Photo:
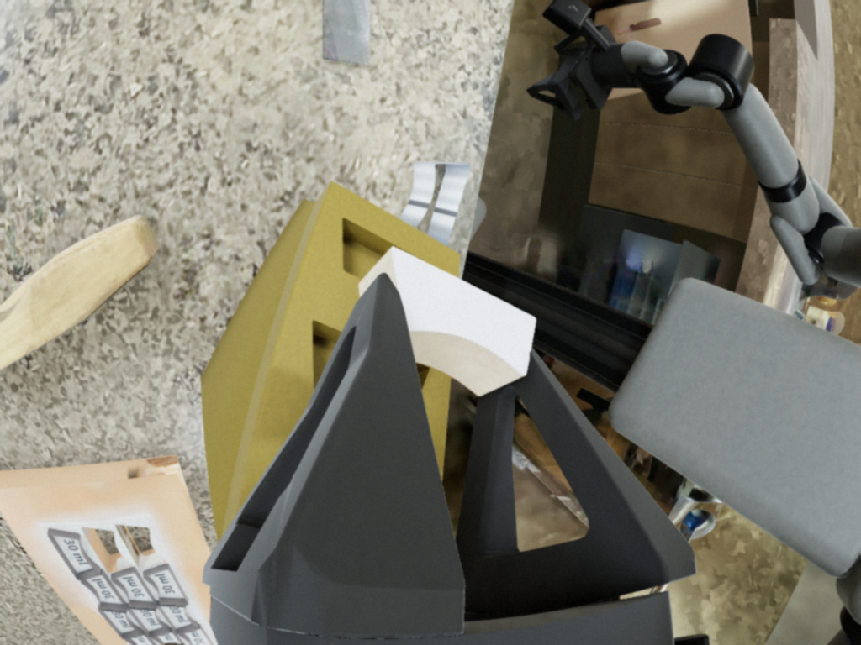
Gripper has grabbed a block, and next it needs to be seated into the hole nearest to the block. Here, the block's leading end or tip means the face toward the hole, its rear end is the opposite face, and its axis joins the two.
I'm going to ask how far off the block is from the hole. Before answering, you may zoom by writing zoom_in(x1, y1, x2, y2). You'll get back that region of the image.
zoom_in(240, 170, 600, 530)
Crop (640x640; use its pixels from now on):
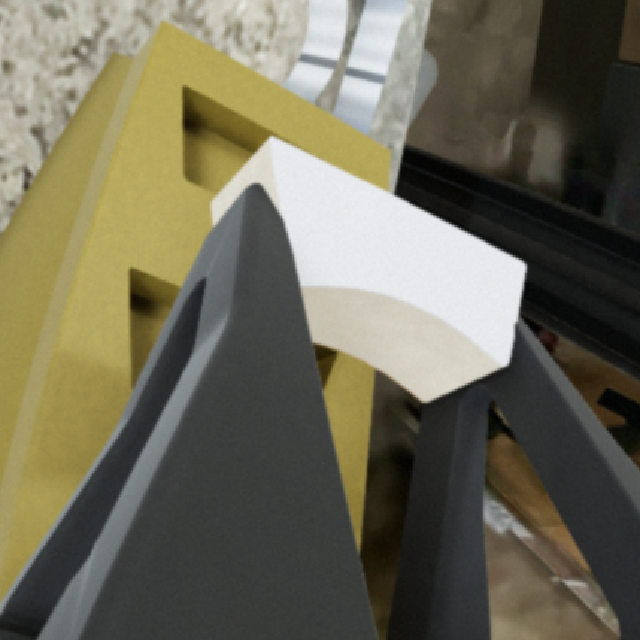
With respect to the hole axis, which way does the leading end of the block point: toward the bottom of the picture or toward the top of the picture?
down
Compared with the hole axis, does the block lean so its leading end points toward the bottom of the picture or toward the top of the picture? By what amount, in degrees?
down, 5°
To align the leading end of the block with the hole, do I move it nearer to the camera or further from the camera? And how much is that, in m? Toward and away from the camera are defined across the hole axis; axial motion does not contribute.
further, 0.006 m
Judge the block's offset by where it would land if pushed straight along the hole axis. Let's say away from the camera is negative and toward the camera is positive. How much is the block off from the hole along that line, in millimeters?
+6 mm
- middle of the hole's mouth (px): [231, 366]
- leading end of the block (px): [339, 313]
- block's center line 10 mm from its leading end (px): [377, 287]
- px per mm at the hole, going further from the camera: 4.0
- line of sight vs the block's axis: 43°
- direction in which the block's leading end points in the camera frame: [-0.56, 0.42, 0.71]
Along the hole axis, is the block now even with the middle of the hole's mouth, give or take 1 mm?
no
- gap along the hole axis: 0.043 m
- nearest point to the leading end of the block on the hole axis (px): [363, 301]
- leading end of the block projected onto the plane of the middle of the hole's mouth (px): [208, 377]
